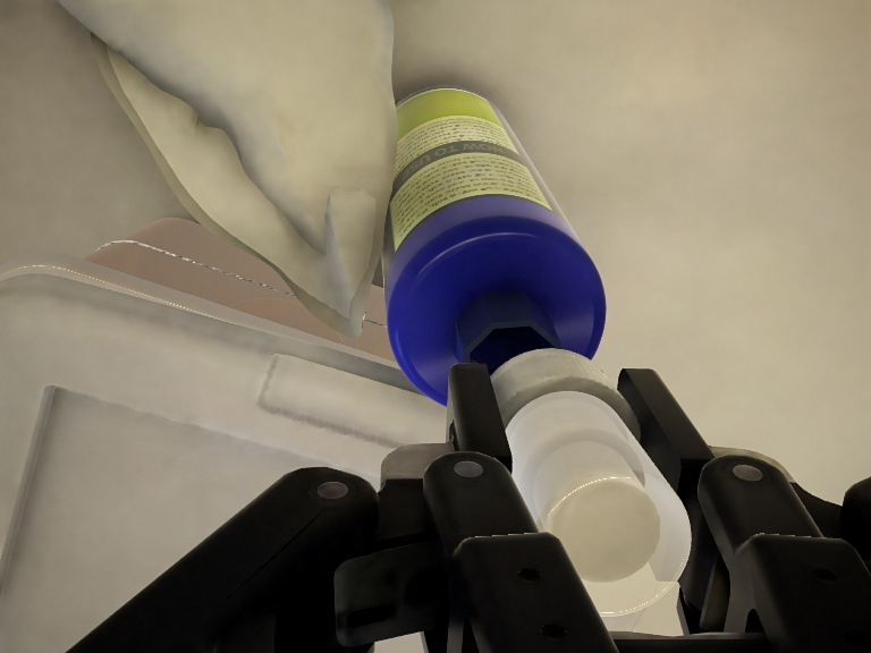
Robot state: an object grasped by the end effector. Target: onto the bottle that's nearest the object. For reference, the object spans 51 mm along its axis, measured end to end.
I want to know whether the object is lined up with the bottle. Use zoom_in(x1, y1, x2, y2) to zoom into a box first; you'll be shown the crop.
zoom_in(230, 133, 750, 653)
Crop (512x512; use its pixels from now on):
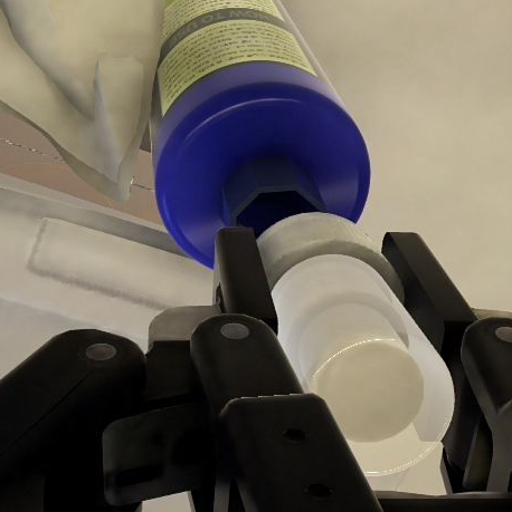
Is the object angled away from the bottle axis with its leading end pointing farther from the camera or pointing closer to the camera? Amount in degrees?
farther, 13°
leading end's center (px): [311, 282]
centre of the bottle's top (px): [278, 228]
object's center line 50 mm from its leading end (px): [376, 404]
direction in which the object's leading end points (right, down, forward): [-0.06, -0.24, 0.97]
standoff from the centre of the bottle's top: 22.5 mm
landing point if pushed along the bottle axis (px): [291, 225]
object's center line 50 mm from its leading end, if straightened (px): [381, 473]
